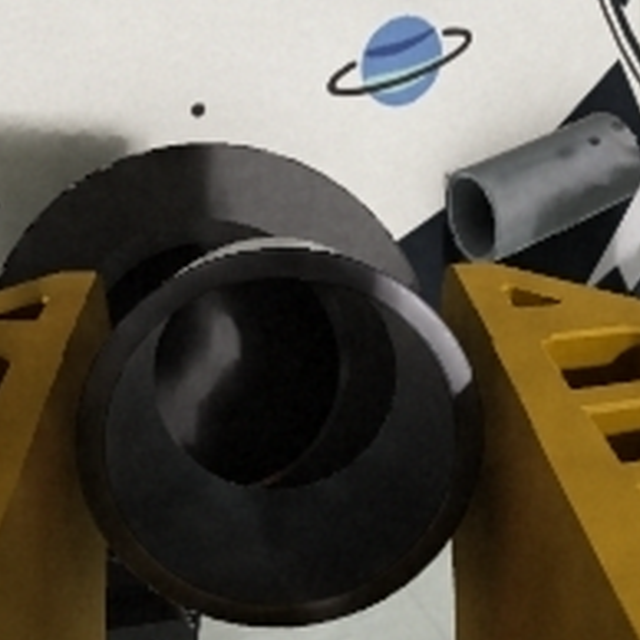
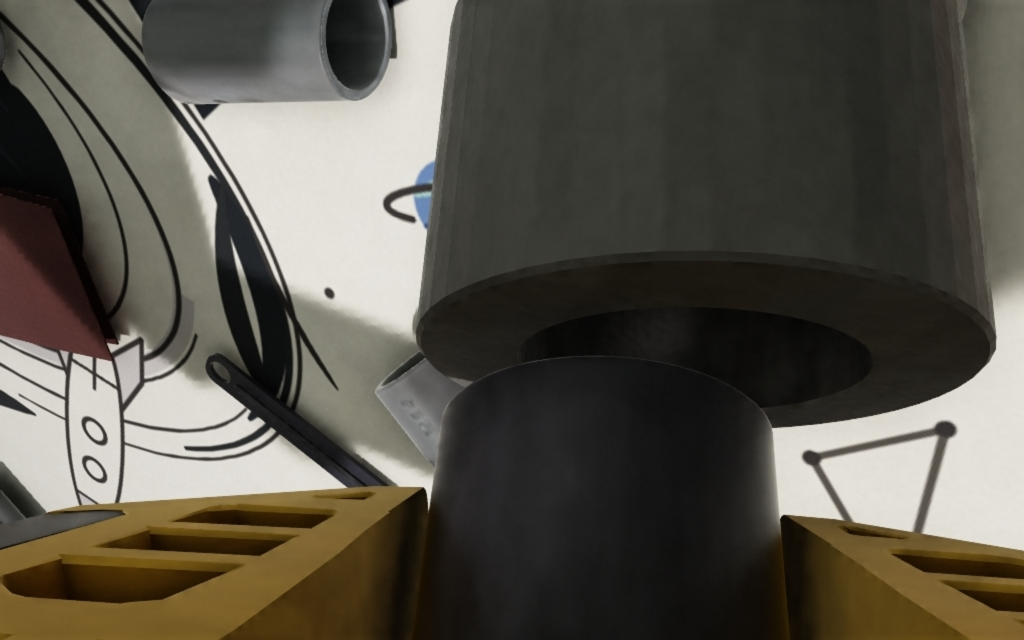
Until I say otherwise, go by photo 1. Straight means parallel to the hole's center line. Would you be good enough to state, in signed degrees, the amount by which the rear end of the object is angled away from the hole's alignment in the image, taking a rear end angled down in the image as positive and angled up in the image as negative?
+13°
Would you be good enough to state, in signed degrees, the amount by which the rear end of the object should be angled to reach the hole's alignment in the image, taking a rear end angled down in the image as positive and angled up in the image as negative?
-13°
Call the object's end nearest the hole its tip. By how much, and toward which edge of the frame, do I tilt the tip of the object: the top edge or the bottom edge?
13° toward the bottom edge
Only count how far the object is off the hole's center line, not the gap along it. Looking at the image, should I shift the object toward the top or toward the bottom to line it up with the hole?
Shift it toward the top of the image.
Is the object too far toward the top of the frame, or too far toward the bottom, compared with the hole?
Too far toward the bottom
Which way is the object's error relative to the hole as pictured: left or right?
Right
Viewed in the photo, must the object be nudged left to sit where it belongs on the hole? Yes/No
Yes
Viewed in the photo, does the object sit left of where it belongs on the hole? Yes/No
No
